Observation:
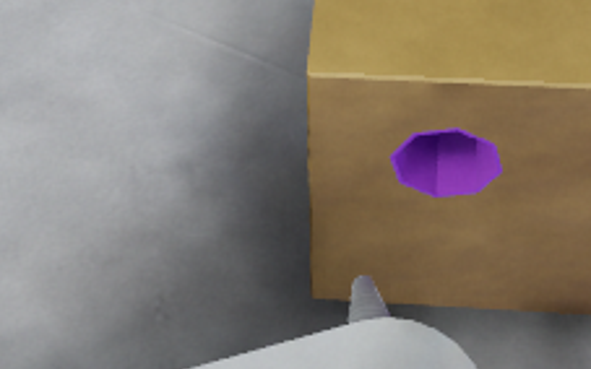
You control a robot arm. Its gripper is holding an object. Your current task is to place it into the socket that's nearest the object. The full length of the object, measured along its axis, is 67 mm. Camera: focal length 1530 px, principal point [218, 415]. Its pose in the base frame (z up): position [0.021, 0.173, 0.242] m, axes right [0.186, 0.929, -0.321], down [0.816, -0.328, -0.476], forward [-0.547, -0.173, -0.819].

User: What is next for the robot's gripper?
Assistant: Tilt the object's back end 11.8° to the left and 2.8° further from the camera, pivoting on its leading end. Move the object 11.6 mm to the right and 7.0 mm further from the camera. Then push it straight in.
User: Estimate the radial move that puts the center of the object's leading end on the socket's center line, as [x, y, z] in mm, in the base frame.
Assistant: [2.9, 8.9, -9.8]
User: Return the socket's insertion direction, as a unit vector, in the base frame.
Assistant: [-0.95, 0.31, 0.00]
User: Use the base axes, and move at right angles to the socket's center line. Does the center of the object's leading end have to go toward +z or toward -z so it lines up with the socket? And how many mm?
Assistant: 9.8 mm -z
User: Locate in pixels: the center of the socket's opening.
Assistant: [446, 163]
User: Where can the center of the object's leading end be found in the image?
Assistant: [362, 279]
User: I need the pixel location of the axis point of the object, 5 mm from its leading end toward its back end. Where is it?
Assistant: [366, 306]
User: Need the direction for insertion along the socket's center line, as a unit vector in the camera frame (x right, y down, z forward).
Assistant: [0.11, -0.88, 0.47]
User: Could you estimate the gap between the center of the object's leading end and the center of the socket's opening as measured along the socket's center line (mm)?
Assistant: 27.4
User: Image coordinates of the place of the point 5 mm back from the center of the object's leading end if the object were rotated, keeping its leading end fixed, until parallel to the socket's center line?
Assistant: [359, 308]
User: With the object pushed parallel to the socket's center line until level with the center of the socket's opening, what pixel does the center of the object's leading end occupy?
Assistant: [373, 132]
